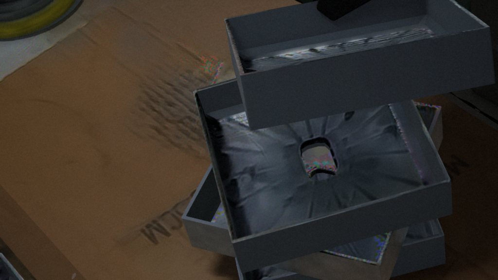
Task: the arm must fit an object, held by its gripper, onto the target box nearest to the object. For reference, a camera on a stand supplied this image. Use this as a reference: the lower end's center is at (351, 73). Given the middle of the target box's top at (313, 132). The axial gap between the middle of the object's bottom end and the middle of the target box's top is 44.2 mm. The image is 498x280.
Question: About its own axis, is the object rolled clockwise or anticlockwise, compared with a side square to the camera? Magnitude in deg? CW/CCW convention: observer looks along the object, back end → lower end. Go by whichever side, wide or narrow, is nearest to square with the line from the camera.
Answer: Anticlockwise, 8°
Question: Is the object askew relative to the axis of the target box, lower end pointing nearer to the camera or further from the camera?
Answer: Nearer
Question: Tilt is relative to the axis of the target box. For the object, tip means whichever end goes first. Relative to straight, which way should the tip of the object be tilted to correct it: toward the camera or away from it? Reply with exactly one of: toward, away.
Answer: away
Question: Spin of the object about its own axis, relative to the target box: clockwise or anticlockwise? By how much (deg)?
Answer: Clockwise, 2°
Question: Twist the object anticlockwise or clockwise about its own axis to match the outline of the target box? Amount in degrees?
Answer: Anticlockwise, 2°
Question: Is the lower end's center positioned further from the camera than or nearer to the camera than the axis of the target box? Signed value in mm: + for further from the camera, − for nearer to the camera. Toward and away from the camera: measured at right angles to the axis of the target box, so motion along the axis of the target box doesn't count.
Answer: 1
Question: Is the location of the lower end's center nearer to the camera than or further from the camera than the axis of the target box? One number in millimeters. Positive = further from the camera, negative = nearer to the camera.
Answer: 1
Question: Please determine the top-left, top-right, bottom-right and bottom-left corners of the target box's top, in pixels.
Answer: (191, 89), (383, 36), (452, 182), (231, 244)
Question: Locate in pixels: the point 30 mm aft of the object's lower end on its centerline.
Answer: (343, 24)
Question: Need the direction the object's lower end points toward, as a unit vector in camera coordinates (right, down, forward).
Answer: [0.18, 0.92, 0.35]
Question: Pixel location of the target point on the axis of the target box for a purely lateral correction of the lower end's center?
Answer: (303, 82)
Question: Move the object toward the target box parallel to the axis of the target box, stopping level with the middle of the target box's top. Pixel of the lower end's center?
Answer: (357, 124)
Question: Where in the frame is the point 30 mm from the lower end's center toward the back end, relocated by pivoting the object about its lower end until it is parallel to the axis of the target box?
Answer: (345, 36)
